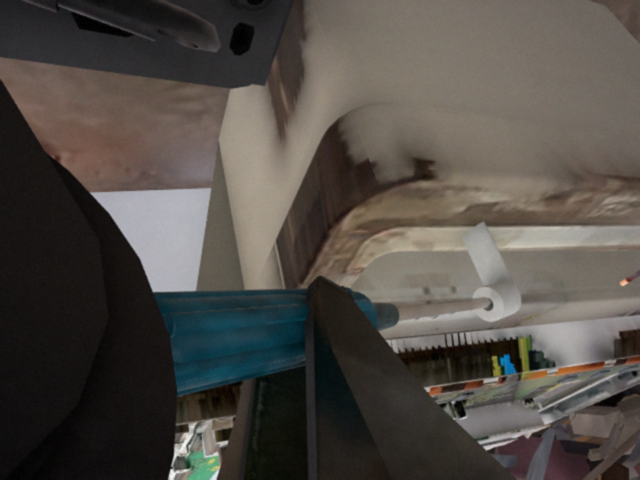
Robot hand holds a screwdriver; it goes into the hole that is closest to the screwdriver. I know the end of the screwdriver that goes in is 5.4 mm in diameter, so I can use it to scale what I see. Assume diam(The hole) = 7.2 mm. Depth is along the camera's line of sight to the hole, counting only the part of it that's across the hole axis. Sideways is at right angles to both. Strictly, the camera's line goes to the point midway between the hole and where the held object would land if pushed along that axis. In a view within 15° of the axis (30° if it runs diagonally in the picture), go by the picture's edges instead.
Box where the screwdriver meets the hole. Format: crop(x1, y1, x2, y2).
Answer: crop(420, 250, 520, 350)
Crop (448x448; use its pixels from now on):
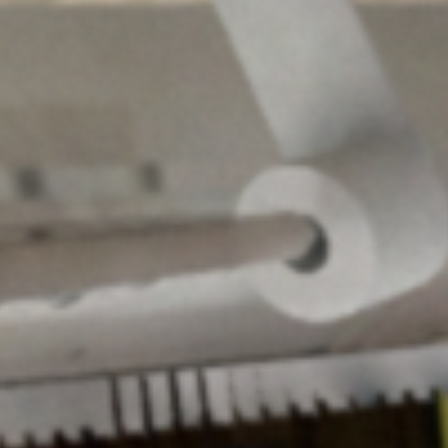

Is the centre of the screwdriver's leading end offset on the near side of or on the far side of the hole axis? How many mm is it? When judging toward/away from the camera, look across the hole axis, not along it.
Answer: Near side, 3.9 mm

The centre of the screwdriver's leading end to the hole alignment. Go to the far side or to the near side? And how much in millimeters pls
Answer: Far side, 3.9 mm

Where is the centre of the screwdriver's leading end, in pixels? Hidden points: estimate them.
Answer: [309, 232]

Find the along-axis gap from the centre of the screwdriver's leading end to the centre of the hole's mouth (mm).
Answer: 3.2 mm

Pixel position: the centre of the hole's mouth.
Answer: [301, 243]

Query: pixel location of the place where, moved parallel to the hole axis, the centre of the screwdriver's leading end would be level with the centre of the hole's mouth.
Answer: [325, 226]

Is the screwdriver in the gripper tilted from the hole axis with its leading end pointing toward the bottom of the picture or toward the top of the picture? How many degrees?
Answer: Down, 5°

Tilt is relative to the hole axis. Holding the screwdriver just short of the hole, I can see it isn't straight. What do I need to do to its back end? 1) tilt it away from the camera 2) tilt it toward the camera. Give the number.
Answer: 1

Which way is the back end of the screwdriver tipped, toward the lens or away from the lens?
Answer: Toward the lens

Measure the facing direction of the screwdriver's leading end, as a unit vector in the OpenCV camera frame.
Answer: [0.64, 0.05, 0.77]

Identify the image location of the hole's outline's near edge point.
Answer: [326, 234]
